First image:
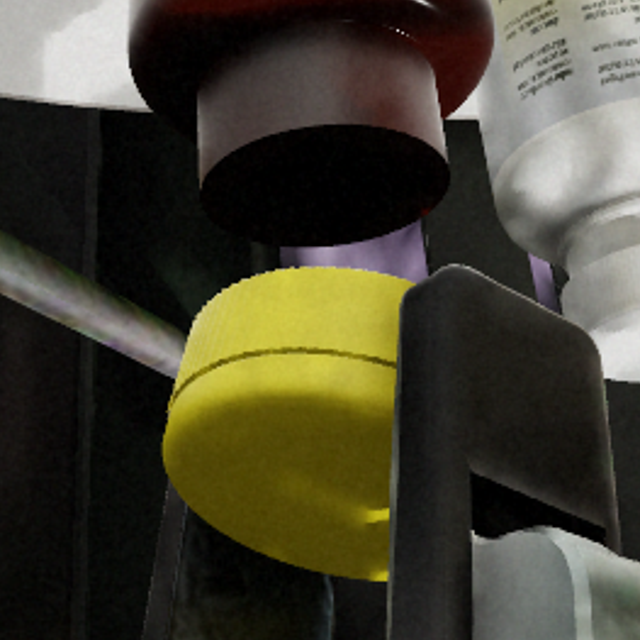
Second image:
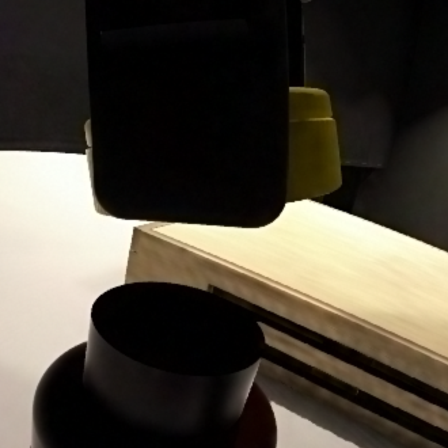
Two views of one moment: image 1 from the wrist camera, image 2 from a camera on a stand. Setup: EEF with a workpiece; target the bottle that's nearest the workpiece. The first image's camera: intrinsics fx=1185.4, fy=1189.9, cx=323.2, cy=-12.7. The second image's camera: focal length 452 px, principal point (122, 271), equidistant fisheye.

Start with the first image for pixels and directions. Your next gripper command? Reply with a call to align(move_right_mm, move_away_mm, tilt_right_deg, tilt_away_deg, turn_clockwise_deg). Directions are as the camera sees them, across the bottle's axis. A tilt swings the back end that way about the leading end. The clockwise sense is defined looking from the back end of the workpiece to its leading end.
align(-1.8, 0.1, 14, 13, 0)

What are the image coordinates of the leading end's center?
(359, 375)

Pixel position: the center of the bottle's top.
(325, 191)

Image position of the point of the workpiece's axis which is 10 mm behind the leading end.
(345, 457)

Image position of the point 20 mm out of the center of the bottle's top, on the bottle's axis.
(339, 343)

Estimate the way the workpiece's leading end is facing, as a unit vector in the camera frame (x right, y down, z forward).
[0.17, -0.63, 0.76]

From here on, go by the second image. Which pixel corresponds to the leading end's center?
(217, 192)

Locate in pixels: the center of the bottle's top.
(179, 321)

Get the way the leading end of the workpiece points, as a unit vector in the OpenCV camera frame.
[0.15, 0.95, 0.27]

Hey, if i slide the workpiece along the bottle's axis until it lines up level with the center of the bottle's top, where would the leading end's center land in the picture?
(188, 321)

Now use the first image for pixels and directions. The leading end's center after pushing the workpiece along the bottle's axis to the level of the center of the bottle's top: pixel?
(340, 189)

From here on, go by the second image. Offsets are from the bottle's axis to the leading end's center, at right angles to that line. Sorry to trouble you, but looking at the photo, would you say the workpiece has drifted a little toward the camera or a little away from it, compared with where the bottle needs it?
away
